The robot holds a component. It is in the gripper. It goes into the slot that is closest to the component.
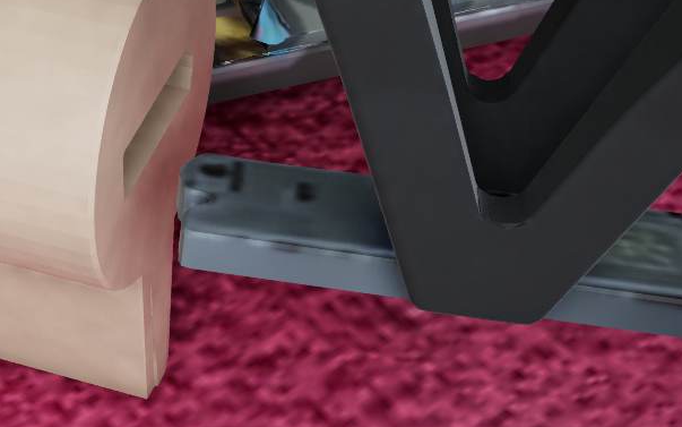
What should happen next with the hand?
Tilt the component's back end 6° toward the bottom of the picture and 13° nearer to the camera, pivoting on its leading end. Roll it 14° anticlockwise, as seen from its back end. Move the component 10.0 mm toward the top of the picture and 11.2 mm further from the camera. Then push it straight in.
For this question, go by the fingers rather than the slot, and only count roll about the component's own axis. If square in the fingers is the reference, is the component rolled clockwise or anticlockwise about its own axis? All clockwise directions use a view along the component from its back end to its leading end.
Clockwise
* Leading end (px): [174, 204]
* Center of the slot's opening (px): [159, 117]
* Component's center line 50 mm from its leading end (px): [600, 259]
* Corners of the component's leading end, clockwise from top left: [183, 153], [179, 186], [165, 259], [169, 224]
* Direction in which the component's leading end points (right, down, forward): [-0.99, -0.13, 0.08]
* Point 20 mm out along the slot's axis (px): [312, 151]
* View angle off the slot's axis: 74°
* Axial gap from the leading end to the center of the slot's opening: 7.4 mm
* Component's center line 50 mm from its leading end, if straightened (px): [603, 306]
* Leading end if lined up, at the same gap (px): [215, 129]
